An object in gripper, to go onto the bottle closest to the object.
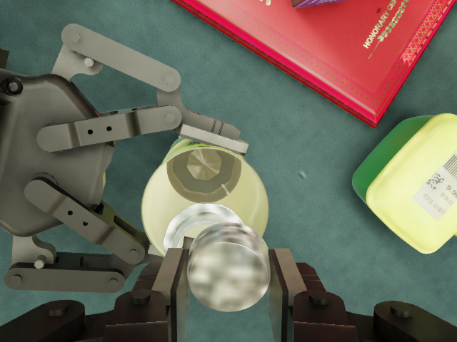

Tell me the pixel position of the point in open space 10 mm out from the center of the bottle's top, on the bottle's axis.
[207, 264]
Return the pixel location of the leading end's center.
[228, 258]
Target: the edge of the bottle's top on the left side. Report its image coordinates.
[171, 258]
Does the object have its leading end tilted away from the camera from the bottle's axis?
no
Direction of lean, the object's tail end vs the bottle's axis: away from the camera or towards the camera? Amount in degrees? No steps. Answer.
away, 9°
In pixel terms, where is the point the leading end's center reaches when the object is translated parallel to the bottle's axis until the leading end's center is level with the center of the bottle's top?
[227, 253]
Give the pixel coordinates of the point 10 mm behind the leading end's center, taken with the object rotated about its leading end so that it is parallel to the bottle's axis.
[230, 269]
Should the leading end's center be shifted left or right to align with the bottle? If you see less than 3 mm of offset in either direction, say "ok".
left
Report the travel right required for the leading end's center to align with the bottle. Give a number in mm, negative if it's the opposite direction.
-7.5
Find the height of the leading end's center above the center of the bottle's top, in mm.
4.8 mm
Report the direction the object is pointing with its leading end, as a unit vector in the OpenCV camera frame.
[0.00, -0.34, 0.94]
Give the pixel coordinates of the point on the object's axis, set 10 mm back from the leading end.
[228, 274]
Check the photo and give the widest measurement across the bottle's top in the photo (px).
70 px
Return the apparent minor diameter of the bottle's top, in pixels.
66 px
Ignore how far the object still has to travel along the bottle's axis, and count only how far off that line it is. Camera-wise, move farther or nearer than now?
Nearer
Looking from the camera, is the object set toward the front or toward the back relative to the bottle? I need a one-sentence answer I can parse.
It is set toward the back.
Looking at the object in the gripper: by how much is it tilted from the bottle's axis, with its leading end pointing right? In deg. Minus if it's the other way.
+5
